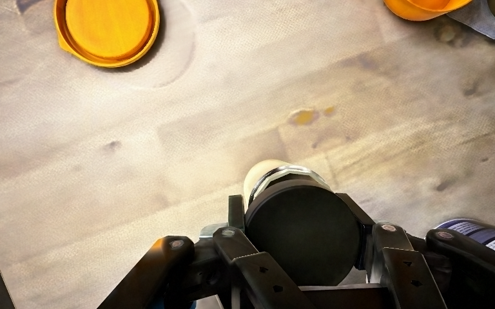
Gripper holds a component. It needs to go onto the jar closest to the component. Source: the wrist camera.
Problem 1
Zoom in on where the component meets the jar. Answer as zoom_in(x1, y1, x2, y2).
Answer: zoom_in(200, 90, 400, 290)
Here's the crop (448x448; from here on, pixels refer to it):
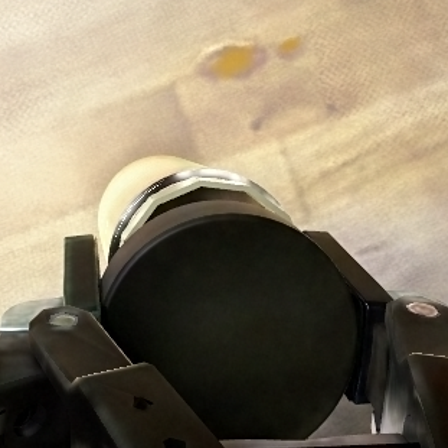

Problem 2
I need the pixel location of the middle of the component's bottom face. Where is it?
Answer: [214, 320]

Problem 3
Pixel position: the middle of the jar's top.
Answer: [213, 275]

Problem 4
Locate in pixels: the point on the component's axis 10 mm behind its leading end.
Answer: [225, 339]

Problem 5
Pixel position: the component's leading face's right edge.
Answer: [335, 317]

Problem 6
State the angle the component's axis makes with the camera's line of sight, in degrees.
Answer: 24 deg

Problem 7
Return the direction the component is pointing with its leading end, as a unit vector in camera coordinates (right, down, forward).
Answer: [-0.05, -0.13, 0.99]

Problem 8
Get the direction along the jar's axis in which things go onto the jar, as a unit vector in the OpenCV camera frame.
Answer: [-0.04, -0.04, 1.00]

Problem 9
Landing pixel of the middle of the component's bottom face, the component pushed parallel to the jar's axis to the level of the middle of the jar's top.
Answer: [199, 297]

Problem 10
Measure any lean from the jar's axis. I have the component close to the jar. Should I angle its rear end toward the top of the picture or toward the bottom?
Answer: Top

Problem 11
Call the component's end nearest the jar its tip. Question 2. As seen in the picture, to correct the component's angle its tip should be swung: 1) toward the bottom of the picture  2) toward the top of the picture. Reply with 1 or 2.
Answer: 1

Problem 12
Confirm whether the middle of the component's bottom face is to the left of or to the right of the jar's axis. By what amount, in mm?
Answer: Left, 3.1 mm

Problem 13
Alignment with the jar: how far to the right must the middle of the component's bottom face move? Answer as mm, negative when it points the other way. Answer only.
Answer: 3.1

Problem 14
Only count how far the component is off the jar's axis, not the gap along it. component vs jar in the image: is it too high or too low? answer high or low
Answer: low

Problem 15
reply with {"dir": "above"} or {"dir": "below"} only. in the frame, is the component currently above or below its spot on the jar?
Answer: {"dir": "below"}

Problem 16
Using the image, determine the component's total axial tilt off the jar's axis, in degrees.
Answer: 5 deg
